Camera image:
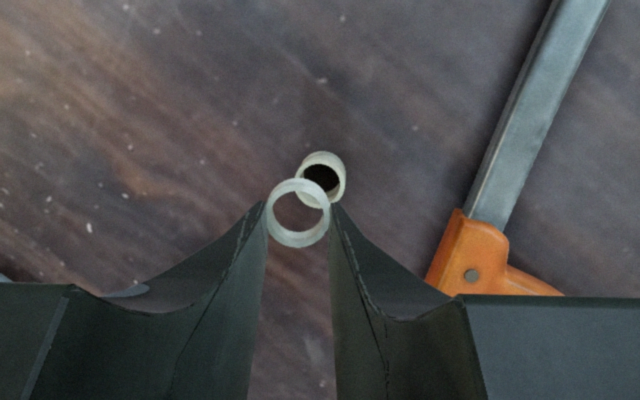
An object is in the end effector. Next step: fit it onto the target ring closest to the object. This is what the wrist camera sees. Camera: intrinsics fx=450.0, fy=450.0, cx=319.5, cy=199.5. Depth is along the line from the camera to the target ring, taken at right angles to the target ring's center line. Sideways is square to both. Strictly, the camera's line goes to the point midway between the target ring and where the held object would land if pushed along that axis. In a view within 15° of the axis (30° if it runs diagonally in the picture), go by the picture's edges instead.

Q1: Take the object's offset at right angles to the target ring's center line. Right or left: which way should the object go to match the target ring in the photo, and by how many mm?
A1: Right, 4.2 mm
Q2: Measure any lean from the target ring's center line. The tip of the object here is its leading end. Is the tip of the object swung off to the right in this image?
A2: No.
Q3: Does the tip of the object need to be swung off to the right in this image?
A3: Yes.
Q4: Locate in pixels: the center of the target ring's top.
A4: [319, 184]
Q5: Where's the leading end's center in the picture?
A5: [298, 208]
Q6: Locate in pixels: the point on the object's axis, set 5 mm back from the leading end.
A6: [297, 212]
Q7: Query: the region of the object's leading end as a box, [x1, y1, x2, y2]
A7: [267, 177, 329, 237]
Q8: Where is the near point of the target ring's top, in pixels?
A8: [328, 160]
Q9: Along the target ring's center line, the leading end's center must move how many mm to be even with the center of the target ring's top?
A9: 34.8 mm
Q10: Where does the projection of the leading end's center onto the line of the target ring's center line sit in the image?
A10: [310, 210]
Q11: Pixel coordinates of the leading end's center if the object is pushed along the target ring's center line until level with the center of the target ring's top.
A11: [308, 182]
